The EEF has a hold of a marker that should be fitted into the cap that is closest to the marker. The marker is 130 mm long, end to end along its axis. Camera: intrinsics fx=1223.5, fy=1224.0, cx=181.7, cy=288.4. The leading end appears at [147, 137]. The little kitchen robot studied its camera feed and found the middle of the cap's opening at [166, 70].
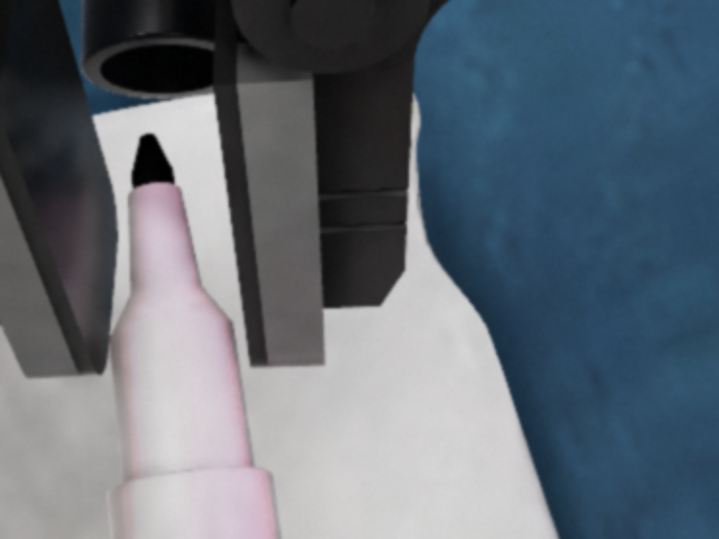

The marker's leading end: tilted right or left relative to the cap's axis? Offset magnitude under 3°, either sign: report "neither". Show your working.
Leading end at [147, 137]
30 mm back along its center line: [184, 438]
If it were straight, that would be at [152, 445]
The difference has a component of 31.7 px right
At about 10.92 px/mm, that's 31.7 / 10.92 = 2.9 mm
Its back end leans asin(2.9 / 30) = 6° that way, so its leading end points left
=> Left

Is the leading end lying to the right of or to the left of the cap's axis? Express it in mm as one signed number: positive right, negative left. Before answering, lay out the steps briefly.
Leading end at [147, 137], cap at [166, 70]
Gap along the axis ≈ 4.5 mm
Pushed straight in, it lands at [147, 93]
Its miss has a component of 19.3 px left
Scale that way ≈ 10.42 px/mm
Offset = 19.3 / 10.42 = 1.9 mm
=> -1.9

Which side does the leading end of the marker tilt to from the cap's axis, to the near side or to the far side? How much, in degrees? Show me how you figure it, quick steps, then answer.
If it were straight, the marker would be seen about 72° from end-on
It's seen about 65° from end-on
Its back end leans 72 - 65 = 7° to the near side, so its leading end points to the far side
=> Far side, 7°

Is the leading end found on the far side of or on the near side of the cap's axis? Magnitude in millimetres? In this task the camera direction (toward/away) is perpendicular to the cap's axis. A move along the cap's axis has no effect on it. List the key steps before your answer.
Leading end at [147, 137], cap at [166, 70]
Gap along the axis ≈ 4.5 mm
Pushed straight in, it lands at [147, 93]
Its miss has a component of 22.9 px to the far side
Scale that way ≈ 3.76 px/mm
Offset = 22.9 / 3.76 = 6.1 mm
=> Far side, 6.1 mm

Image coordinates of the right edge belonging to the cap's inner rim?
[232, 69]

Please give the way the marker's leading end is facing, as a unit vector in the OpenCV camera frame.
[-0.12, -0.94, 0.31]
